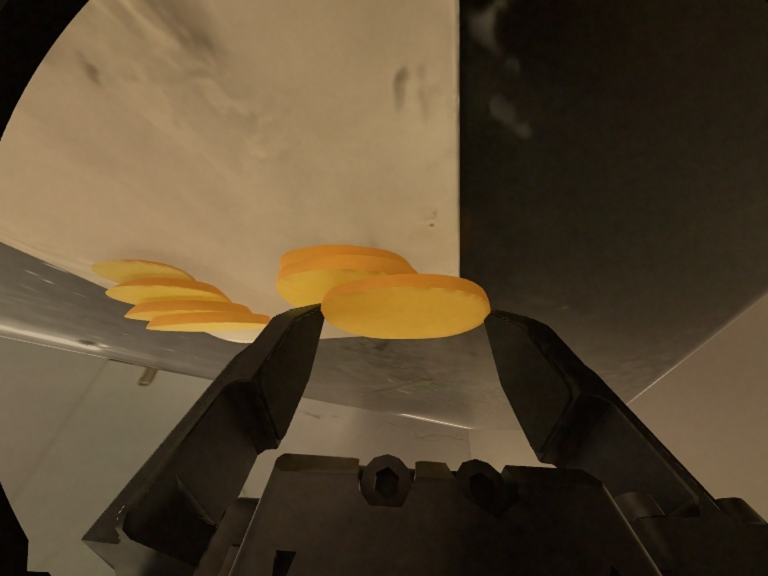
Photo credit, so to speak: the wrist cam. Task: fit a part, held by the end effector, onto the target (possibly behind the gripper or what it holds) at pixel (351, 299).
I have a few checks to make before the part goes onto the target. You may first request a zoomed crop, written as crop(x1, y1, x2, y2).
crop(230, 20, 690, 480)
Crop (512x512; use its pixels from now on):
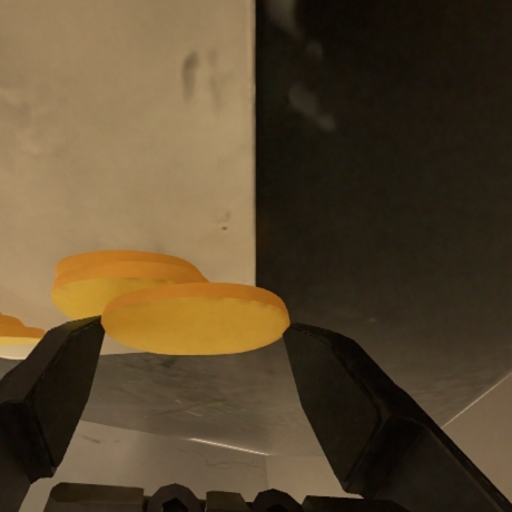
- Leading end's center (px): (193, 319)
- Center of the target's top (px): (135, 311)
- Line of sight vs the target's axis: 61 degrees
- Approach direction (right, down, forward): [0.04, -0.84, 0.54]
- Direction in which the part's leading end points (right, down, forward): [0.03, -0.84, 0.54]
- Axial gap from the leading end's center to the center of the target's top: 5.4 mm
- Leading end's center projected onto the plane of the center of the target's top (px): (193, 308)
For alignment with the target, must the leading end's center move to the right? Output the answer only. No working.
No
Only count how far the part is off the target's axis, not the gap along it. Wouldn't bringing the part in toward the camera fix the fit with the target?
No
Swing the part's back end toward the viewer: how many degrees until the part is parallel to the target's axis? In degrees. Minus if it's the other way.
1
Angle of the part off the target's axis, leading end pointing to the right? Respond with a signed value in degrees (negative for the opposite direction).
-1
